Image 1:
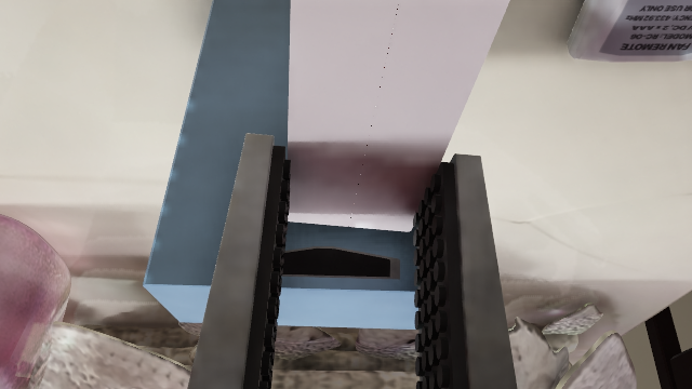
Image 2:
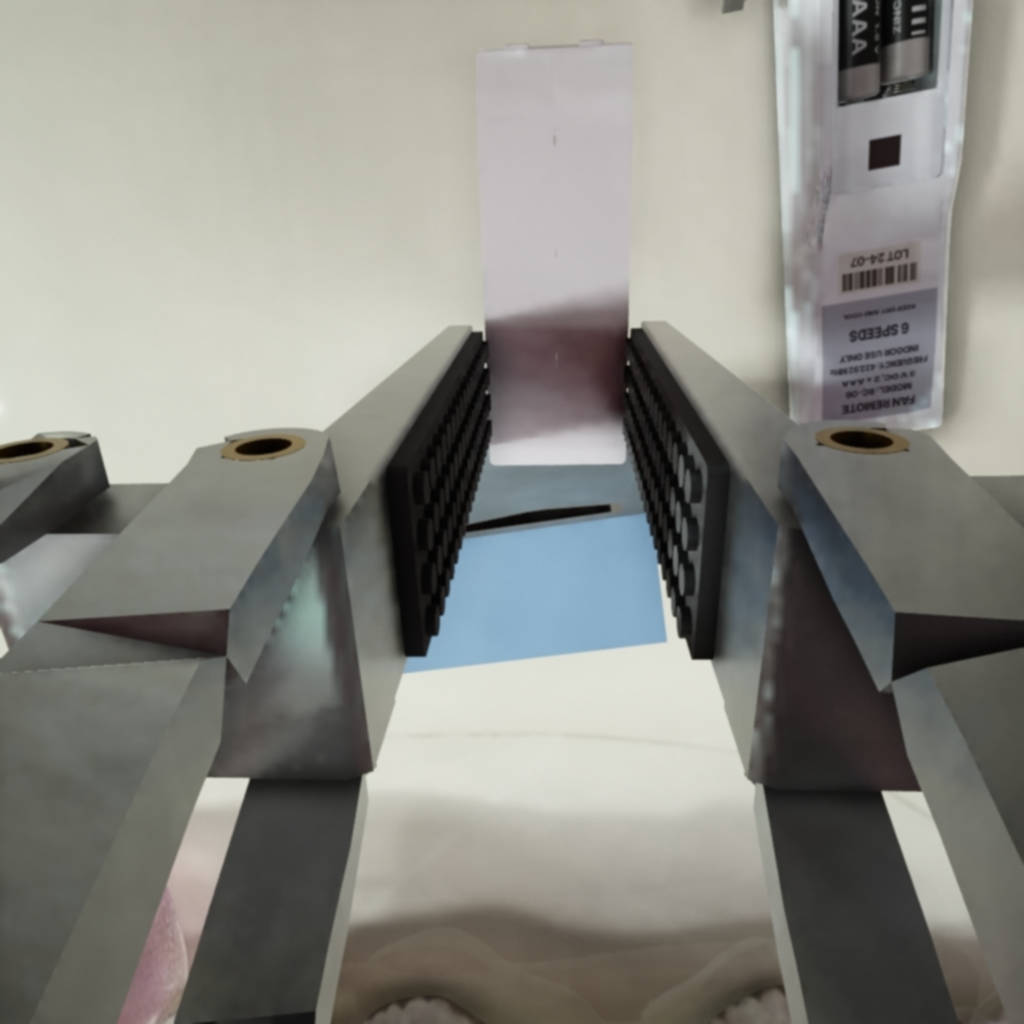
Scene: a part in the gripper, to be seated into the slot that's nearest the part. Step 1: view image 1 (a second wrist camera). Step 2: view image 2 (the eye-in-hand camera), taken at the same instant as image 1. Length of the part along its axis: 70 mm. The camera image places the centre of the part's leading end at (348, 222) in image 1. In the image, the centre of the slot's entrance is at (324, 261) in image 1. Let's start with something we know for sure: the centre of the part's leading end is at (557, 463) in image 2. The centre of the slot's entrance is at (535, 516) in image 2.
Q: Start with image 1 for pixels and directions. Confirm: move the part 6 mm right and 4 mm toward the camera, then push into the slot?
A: Not yet. That move goes the wrong way. Swing the part's back end 9 degrees left and 3 degrees toward the camera, pivoting on its leading end. Move the part 6 mm left and 4 mm toward the camera. Then guide it straight in.
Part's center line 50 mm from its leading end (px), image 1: (391, 21)
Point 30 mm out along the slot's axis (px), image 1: (309, 189)
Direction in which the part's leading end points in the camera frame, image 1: [-0.10, 0.56, 0.82]
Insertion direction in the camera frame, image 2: [0.18, 0.92, 0.35]
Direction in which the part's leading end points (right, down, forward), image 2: [0.03, 0.96, 0.29]
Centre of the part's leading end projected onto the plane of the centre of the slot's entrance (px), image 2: (563, 502)
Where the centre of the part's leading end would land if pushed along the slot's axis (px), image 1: (350, 239)
